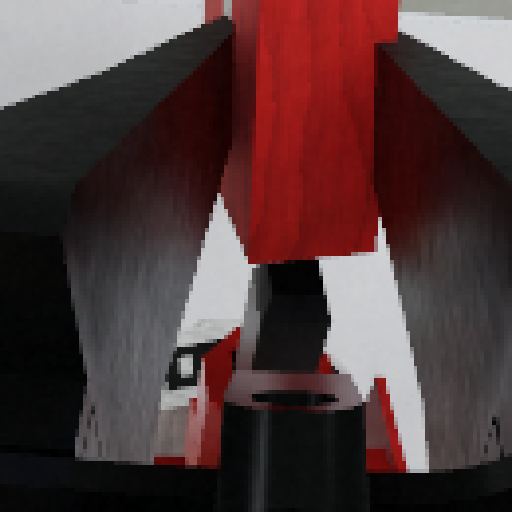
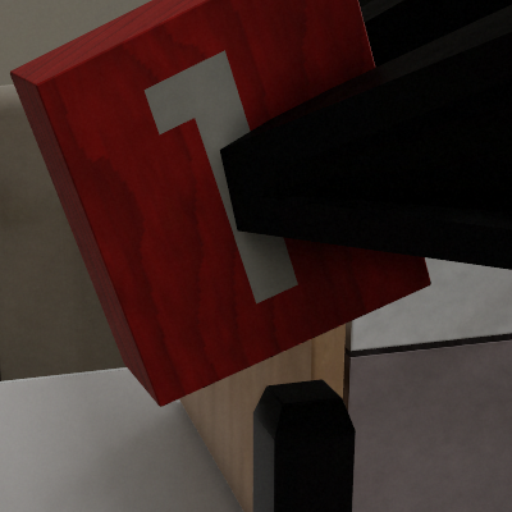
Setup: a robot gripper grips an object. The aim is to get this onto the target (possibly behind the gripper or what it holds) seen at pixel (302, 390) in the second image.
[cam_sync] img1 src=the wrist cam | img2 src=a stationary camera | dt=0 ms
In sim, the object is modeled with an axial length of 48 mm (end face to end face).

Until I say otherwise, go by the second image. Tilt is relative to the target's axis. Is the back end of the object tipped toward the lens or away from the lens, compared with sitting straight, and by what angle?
Toward the lens, 8°

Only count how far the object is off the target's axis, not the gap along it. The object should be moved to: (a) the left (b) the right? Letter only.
b

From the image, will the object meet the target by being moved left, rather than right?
No

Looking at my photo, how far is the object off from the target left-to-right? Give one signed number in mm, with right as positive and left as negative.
-4.9 mm

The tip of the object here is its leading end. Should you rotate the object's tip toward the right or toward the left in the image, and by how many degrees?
Toward the left, 16°

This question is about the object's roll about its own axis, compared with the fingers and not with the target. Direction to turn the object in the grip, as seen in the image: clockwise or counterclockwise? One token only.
clockwise

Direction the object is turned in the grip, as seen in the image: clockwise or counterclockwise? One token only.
counterclockwise

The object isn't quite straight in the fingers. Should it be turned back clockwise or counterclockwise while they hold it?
It should be turned back clockwise, 15 degrees.

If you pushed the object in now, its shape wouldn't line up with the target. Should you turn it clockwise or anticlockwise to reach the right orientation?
Turn it clockwise.

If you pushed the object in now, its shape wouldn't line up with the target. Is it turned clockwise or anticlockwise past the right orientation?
It's turned anticlockwise past it.

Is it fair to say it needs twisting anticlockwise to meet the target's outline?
No

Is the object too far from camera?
No
